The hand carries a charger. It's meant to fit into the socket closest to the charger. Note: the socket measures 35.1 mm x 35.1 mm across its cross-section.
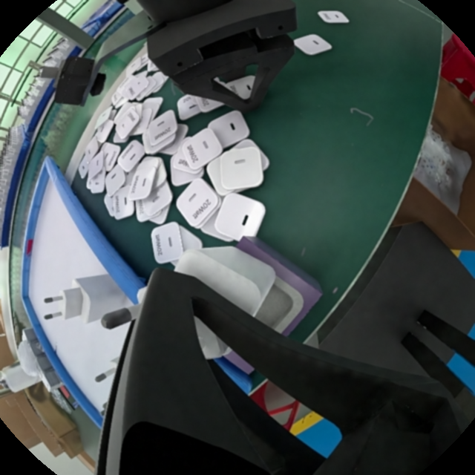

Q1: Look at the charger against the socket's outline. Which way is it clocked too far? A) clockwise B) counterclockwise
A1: B
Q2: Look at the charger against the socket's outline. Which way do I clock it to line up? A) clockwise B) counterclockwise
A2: A
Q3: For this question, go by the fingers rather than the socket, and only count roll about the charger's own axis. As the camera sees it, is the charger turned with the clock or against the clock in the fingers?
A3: against
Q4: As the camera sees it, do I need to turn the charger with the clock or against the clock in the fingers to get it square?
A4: with
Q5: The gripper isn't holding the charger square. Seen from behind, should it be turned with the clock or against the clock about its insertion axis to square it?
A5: It should be turned with the clock.
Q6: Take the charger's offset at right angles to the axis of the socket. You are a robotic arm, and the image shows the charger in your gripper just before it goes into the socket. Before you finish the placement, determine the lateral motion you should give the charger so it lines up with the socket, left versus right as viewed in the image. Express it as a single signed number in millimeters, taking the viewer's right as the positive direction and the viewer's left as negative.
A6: +8 mm
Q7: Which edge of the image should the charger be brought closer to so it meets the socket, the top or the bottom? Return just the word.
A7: bottom
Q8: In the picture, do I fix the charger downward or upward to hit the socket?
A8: Fix it downward in the picture.
